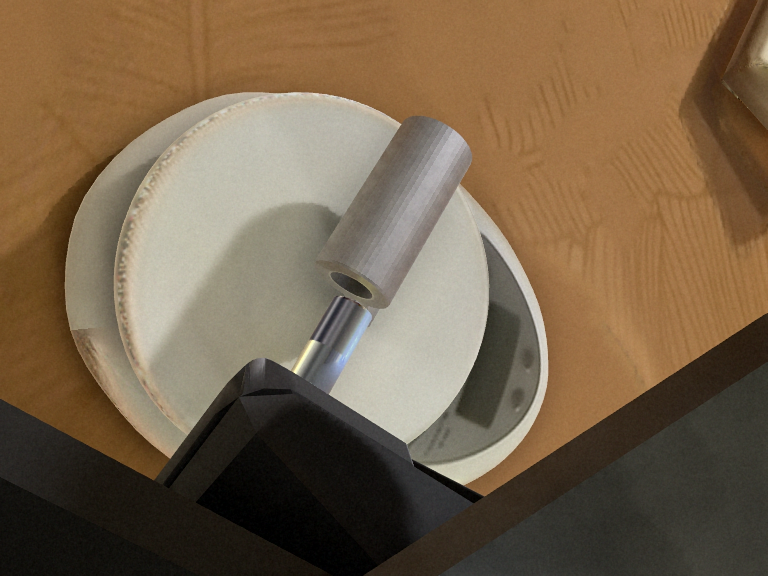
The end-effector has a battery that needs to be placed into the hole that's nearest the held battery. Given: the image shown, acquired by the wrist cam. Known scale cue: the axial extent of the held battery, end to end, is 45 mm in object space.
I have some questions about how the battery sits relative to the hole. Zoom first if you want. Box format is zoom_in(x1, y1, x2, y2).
zoom_in(270, 200, 470, 400)
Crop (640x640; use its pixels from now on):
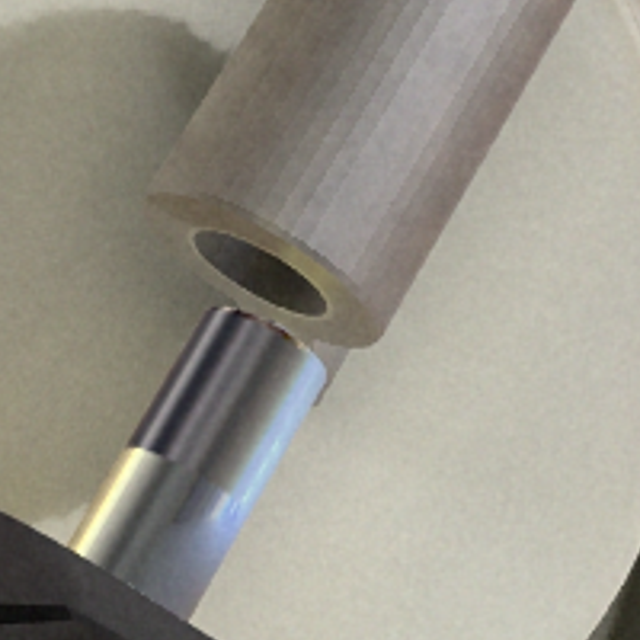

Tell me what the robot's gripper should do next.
Move the battery 3.0 mm left and 8.3 mm away from the camera. Then guide it straight in.

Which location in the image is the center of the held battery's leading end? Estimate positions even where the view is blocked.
[273, 327]

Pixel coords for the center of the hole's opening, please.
[259, 273]

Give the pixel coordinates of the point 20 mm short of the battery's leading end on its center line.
[131, 572]

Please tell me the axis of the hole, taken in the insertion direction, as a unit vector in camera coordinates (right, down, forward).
[0.48, -0.82, 0.30]

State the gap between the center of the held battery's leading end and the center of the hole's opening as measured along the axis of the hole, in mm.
5.4 mm

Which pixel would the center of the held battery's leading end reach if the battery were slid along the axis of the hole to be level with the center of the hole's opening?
[310, 265]

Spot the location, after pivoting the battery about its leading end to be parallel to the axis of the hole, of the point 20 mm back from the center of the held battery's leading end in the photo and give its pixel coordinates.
[128, 571]

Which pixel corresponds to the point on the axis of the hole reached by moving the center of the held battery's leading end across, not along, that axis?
[223, 332]
